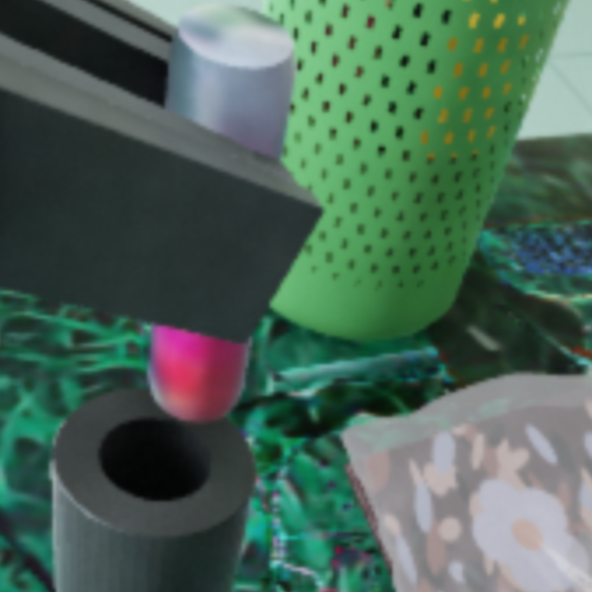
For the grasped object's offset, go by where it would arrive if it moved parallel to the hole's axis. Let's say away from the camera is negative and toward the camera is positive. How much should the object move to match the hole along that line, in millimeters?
+9.8 mm
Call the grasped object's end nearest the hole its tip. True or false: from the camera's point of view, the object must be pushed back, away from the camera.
False
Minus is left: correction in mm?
-6.0 mm
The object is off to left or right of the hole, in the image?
Right
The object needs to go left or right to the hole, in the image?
Left
